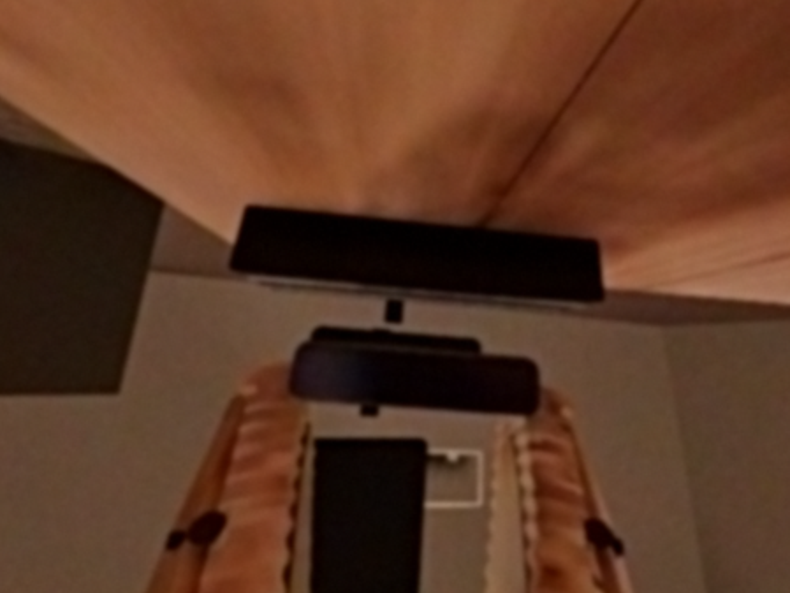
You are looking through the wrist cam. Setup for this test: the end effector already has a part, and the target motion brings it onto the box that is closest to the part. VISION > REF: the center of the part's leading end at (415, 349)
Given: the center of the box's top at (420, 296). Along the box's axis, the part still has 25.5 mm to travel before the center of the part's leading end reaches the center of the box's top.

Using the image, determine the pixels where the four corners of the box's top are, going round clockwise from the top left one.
(226, 270), (606, 302), (552, 314), (271, 291)
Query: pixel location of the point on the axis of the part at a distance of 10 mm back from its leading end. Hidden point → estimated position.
(413, 377)
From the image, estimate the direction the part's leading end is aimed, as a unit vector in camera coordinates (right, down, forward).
[0.07, -0.93, 0.37]
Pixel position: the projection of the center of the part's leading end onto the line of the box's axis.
(416, 349)
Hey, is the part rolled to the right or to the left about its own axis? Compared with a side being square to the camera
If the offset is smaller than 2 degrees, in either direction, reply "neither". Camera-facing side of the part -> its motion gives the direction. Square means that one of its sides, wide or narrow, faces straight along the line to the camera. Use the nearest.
right
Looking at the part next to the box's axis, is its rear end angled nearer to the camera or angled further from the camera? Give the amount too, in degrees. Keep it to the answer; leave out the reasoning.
1.3 degrees nearer
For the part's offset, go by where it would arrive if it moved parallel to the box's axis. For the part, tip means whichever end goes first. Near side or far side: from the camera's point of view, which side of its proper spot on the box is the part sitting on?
Near side
